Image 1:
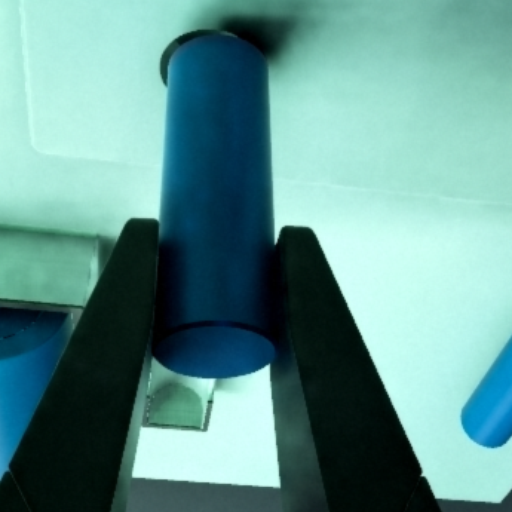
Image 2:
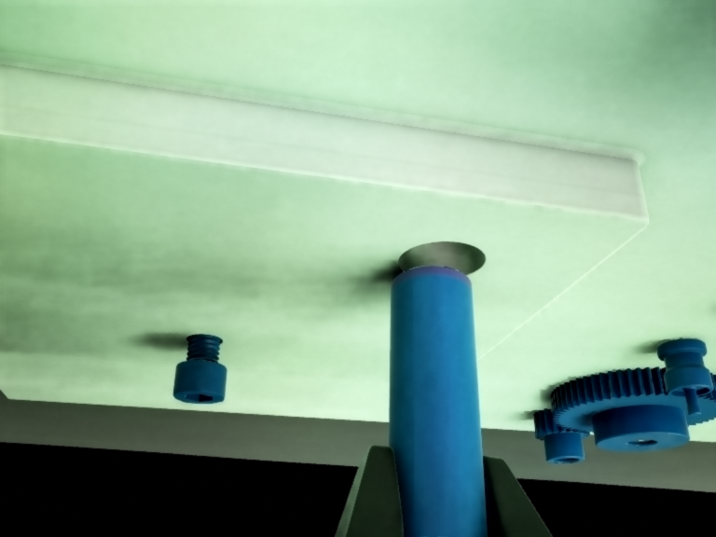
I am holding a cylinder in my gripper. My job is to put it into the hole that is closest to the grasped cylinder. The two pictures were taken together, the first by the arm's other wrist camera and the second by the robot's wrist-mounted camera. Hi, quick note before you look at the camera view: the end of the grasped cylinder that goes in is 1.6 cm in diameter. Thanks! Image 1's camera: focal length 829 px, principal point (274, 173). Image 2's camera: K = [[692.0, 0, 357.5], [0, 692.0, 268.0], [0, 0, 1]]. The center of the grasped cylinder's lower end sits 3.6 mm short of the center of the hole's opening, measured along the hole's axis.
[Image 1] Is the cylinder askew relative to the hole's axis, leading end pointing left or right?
left

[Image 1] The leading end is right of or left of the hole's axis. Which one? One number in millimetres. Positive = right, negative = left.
1.2

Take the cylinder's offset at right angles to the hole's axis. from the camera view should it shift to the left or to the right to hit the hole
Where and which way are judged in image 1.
to the left

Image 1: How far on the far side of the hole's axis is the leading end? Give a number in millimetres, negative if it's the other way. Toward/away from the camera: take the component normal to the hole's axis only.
-3.5

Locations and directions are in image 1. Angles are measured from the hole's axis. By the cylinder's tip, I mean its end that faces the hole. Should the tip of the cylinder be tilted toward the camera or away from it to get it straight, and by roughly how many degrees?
Away from the camera, 6°

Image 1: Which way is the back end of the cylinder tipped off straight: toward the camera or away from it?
The back end is tipped away from the camera.

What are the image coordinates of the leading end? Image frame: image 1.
(218, 69)

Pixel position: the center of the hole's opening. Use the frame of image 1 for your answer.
(210, 71)

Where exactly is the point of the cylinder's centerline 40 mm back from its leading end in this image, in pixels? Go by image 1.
(215, 287)

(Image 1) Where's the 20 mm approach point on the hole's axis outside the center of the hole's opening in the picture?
(203, 155)

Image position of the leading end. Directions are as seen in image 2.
(431, 285)

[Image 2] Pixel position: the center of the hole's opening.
(441, 262)

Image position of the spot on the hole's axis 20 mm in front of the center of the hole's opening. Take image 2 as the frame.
(446, 360)

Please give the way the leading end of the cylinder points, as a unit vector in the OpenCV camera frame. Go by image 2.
[0.04, -0.85, 0.53]

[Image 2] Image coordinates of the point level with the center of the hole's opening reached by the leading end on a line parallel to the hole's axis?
(430, 269)

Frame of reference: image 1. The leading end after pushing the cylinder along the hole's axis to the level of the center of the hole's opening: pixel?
(219, 55)
